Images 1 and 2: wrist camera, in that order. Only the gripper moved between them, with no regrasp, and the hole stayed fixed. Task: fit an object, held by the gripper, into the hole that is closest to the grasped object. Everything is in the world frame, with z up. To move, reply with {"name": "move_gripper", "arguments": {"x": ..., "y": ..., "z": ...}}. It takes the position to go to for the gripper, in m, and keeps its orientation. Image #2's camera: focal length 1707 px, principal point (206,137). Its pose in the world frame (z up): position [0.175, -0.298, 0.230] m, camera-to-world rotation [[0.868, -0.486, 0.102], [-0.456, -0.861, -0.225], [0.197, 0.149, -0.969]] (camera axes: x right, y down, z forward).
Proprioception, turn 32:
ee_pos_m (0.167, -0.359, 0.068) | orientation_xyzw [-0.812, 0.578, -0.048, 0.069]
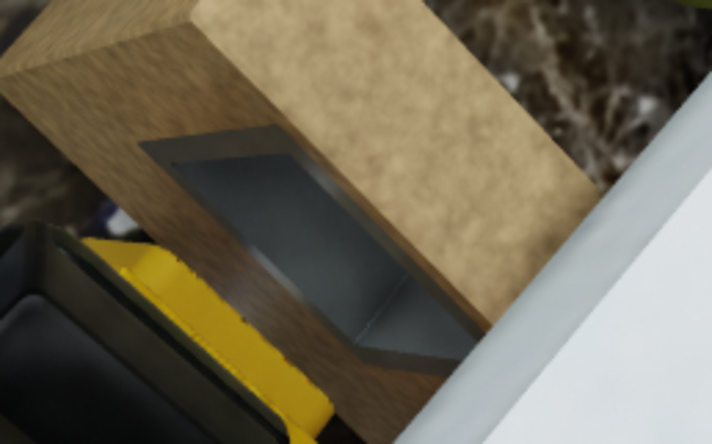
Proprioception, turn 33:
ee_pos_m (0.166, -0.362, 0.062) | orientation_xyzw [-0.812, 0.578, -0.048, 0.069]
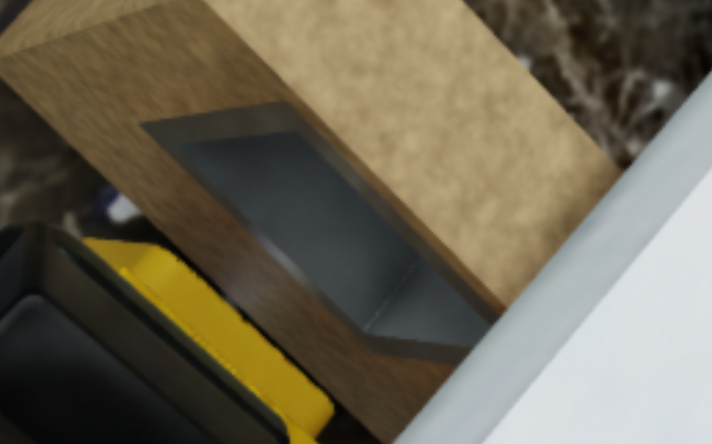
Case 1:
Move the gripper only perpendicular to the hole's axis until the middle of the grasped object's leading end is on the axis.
{"name": "move_gripper", "arguments": {"x": 0.169, "y": -0.365, "z": 0.068}}
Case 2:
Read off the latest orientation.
[-0.812, 0.578, -0.048, 0.069]
